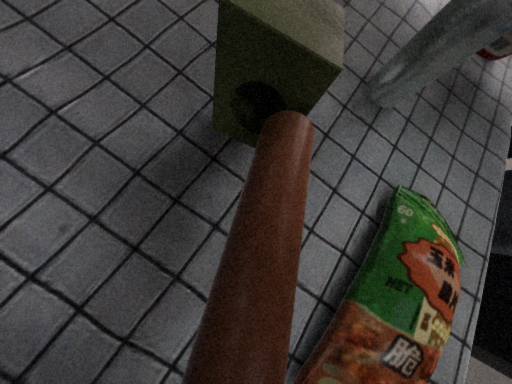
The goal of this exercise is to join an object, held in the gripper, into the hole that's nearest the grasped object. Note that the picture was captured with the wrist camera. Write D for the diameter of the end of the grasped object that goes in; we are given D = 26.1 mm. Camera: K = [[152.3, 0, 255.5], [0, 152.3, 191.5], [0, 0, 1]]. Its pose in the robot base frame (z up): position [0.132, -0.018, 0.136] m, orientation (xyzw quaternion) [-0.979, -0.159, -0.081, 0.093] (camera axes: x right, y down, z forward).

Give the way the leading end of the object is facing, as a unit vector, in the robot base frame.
[0.00, 0.98, -0.21]
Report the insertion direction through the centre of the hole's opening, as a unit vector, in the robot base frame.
[0.00, 0.98, -0.21]
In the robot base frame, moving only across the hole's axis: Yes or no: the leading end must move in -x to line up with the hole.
Yes
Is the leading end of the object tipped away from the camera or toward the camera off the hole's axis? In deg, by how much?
0°
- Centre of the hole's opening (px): (258, 112)
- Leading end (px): (287, 132)
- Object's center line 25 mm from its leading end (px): (278, 173)
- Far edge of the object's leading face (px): (280, 149)
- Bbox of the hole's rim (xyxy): [230, 81, 286, 134]
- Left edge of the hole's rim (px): (230, 103)
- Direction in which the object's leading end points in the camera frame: [0.24, -0.88, 0.41]
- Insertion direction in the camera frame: [0.25, -0.88, 0.41]
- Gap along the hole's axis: 7.5 mm
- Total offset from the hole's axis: 17.5 mm
